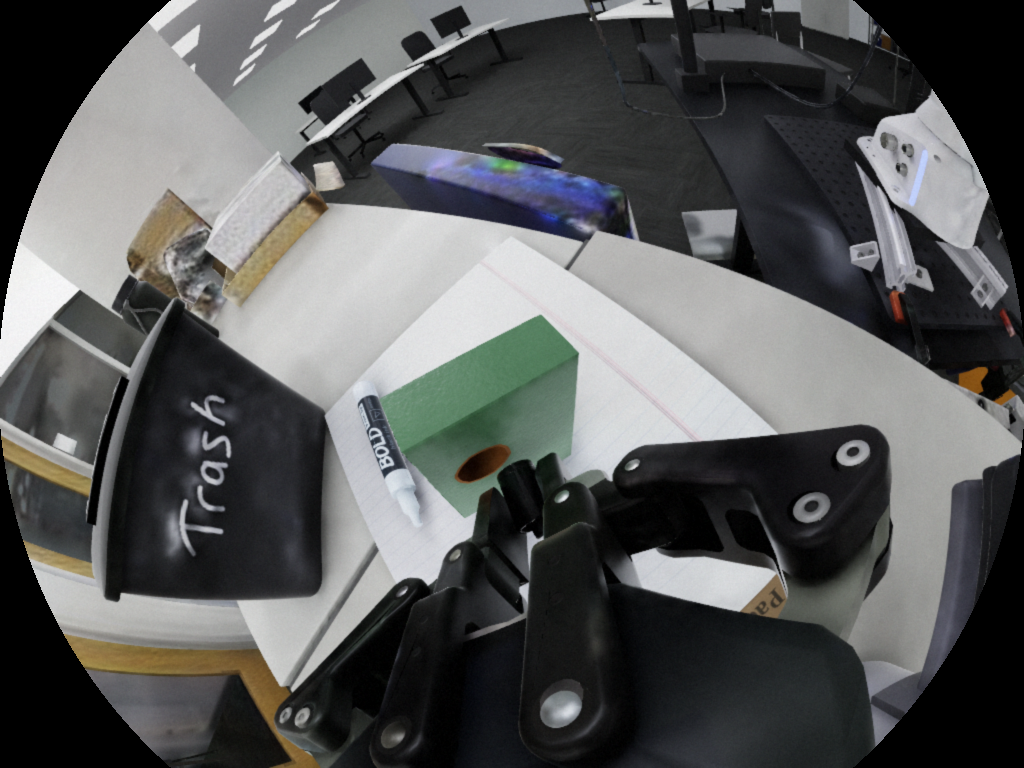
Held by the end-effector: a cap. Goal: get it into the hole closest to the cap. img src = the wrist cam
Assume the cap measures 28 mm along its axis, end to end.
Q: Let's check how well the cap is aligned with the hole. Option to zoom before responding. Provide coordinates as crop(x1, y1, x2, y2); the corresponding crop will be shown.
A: crop(420, 410, 570, 560)
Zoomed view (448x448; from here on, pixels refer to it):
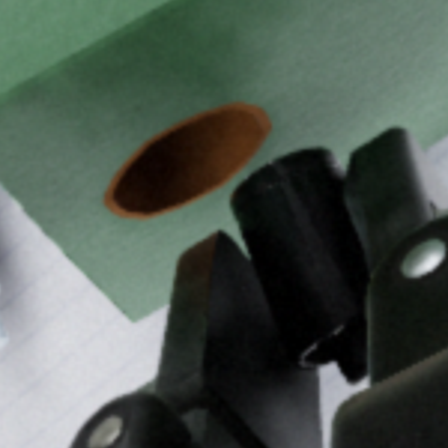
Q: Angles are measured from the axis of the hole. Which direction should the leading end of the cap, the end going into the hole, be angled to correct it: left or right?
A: left
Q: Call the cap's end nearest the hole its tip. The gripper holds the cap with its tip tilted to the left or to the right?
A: The tip is tilted to the right.
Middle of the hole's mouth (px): (189, 164)
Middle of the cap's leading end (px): (281, 179)
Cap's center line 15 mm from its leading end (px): (334, 279)
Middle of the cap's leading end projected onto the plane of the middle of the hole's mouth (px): (247, 127)
